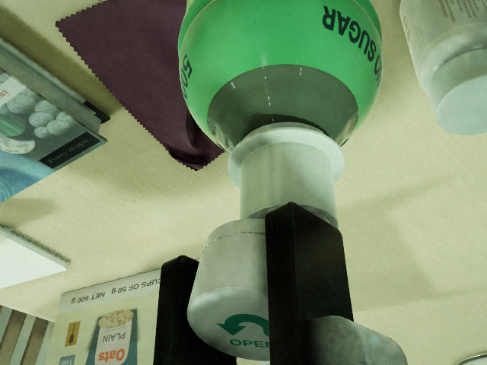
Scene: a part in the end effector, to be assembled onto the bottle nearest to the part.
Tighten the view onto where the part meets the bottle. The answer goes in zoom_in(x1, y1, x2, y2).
zoom_in(170, 85, 450, 365)
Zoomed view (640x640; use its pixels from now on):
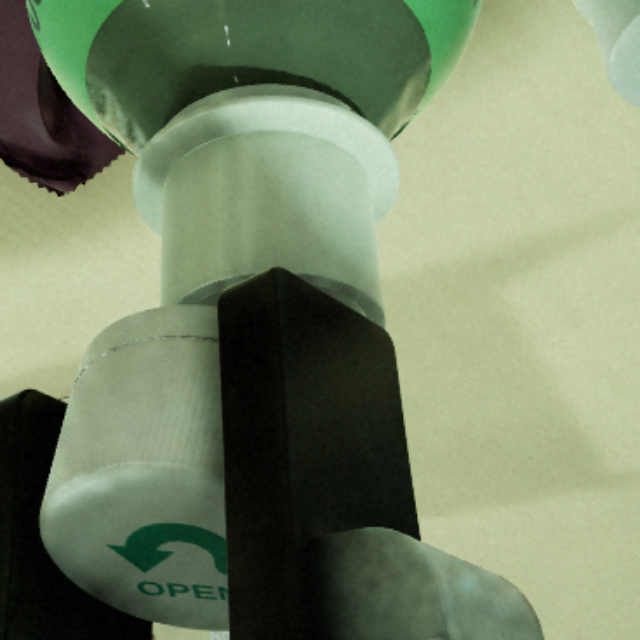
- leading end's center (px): (211, 397)
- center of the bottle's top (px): (272, 334)
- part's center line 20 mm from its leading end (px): (180, 552)
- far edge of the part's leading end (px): (212, 477)
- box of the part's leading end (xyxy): [80, 304, 348, 479]
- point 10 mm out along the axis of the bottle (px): (276, 415)
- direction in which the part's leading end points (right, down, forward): [0.18, -0.67, 0.72]
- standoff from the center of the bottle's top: 5.1 mm
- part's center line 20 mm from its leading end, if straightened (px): (214, 572)
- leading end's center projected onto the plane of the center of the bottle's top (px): (210, 358)
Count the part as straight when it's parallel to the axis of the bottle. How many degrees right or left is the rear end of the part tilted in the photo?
9° left.
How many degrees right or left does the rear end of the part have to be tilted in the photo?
9° right.
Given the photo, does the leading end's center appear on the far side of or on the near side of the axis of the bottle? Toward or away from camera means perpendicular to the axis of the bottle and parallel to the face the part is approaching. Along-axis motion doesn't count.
far side
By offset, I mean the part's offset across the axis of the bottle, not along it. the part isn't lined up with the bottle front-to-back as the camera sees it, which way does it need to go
forward, toward the camera
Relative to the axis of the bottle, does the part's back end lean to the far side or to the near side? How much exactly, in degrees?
near side, 12°
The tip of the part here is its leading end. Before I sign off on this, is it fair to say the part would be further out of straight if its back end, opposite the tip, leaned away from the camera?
No
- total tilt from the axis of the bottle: 15°
